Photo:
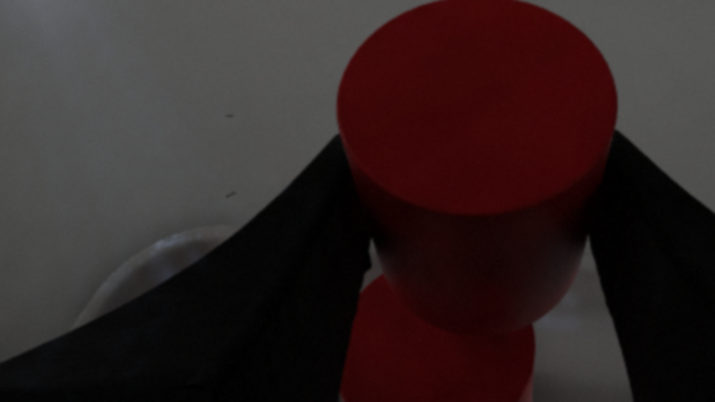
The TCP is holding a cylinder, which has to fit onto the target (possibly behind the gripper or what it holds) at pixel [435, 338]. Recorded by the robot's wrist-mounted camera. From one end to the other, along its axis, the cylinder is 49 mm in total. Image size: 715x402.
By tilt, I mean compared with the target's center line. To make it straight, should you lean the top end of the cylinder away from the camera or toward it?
away

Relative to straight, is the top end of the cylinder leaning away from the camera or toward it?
It leans 12 degrees toward the camera.

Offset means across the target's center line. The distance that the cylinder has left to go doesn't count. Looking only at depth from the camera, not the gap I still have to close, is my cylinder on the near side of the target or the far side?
It's on the far side.

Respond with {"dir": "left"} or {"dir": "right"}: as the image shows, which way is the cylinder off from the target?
{"dir": "right"}
